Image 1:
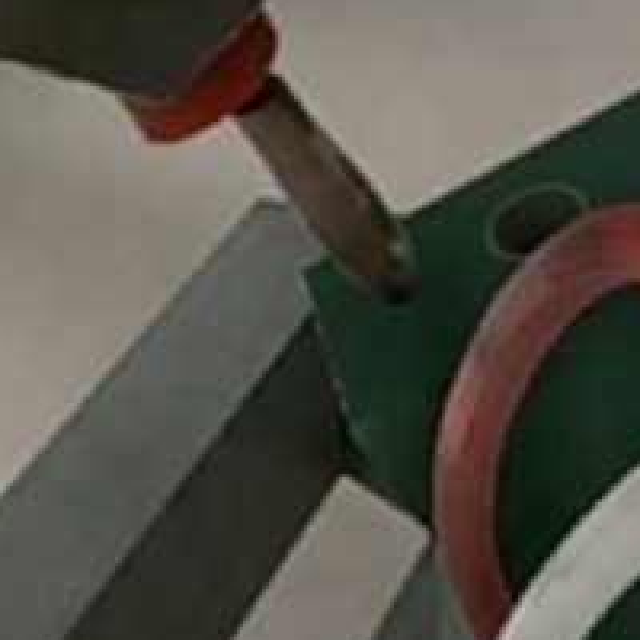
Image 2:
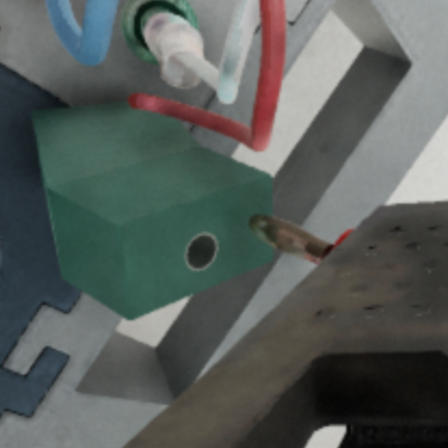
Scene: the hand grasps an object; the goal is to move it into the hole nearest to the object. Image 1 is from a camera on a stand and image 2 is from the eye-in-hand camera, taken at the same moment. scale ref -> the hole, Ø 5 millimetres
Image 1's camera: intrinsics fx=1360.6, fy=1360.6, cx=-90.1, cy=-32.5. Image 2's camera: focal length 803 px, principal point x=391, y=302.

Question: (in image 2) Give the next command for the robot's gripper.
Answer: Shift the object 7.0 mm toward the bottom of the picture and 4.4 mm to the near side. Then guide it straight in.
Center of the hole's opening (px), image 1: x=535, y=221
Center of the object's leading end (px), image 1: x=400, y=289
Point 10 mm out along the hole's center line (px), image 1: x=444, y=88
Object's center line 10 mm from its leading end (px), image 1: x=305, y=155
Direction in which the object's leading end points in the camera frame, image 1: [0.59, 0.76, 0.27]
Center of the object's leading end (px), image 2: x=254, y=222
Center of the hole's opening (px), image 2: x=201, y=251
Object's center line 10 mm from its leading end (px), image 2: x=303, y=245
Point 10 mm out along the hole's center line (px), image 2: x=249, y=276
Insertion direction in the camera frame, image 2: [-0.76, -0.36, 0.53]
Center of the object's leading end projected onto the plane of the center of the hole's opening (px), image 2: x=243, y=217
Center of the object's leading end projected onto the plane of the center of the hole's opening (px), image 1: x=422, y=319
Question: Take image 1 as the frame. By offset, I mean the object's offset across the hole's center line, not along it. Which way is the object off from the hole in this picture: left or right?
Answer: left
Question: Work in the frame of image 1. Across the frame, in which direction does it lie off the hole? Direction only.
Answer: left
